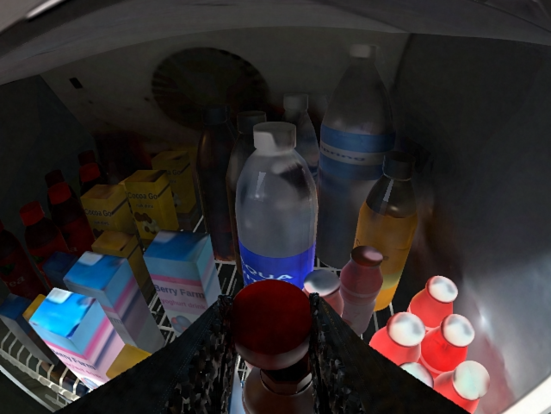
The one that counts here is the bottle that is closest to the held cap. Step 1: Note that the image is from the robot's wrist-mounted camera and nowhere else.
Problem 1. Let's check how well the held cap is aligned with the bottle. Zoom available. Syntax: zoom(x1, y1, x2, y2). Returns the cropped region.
zoom(190, 274, 330, 414)
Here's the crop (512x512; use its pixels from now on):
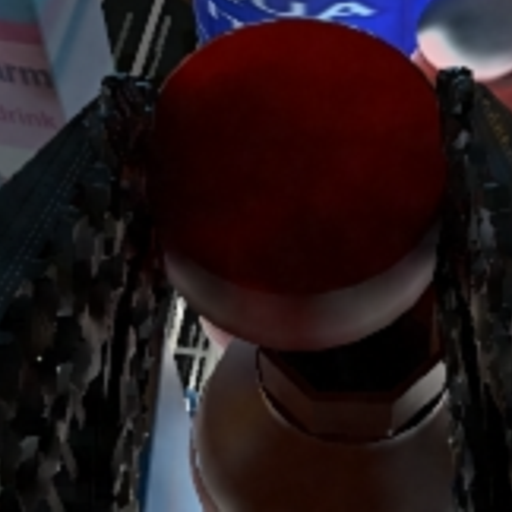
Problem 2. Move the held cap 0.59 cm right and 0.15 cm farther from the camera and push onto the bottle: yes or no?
No. Tilt the held cap's back end 11.8 degrees farther from the camera, pivoting on its bottom. Then make that move, and guide it straight on.
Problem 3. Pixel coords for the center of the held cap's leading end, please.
[300, 209]
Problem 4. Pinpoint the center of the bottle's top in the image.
[354, 319]
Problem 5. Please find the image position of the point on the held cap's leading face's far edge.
[301, 81]
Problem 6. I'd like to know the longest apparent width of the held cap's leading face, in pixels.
298
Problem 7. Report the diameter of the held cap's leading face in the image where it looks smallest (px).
266
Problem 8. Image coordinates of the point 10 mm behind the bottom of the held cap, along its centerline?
[298, 170]
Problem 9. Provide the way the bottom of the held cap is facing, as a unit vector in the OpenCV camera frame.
[0.01, 0.74, 0.68]
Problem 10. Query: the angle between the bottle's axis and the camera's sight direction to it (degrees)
28.0
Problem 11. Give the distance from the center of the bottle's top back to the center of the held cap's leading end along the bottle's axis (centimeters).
2.78
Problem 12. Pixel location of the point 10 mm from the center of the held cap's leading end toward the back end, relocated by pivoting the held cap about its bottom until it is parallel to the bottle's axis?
[297, 152]
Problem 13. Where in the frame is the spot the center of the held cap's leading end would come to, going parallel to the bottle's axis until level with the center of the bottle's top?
[306, 330]
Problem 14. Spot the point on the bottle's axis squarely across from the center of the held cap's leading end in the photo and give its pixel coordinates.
[357, 196]
